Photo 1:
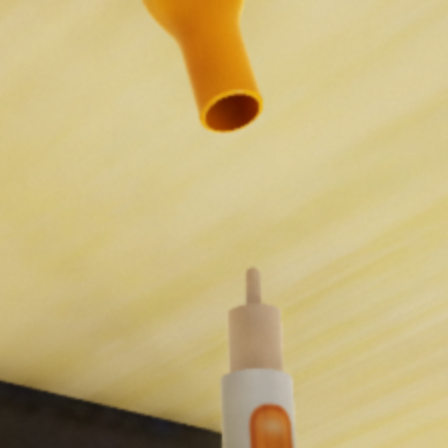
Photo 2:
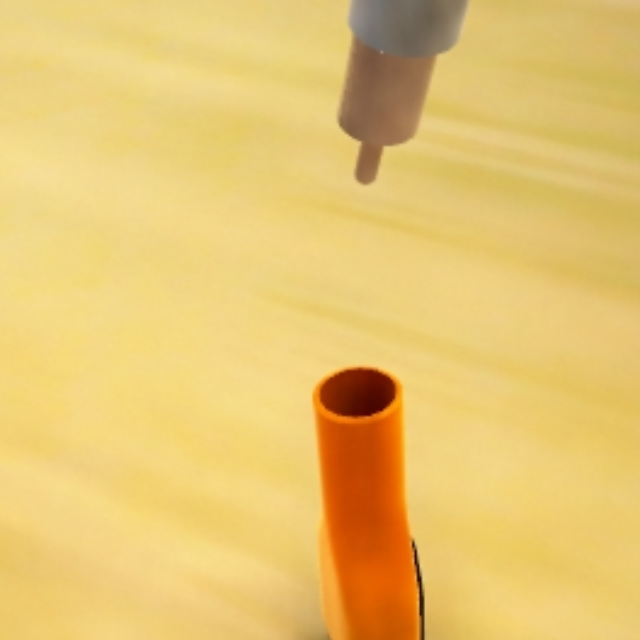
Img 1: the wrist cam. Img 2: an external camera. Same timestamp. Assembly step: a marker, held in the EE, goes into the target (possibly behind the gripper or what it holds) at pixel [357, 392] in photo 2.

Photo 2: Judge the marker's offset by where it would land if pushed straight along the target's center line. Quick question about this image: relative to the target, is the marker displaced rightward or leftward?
It's displaced rightward.
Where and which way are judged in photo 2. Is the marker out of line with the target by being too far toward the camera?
Yes
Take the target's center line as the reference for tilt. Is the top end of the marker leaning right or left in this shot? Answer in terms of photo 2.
Right.
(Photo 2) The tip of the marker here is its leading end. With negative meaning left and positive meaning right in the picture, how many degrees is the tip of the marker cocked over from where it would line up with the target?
-12°
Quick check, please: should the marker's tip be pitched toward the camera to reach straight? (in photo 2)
Yes
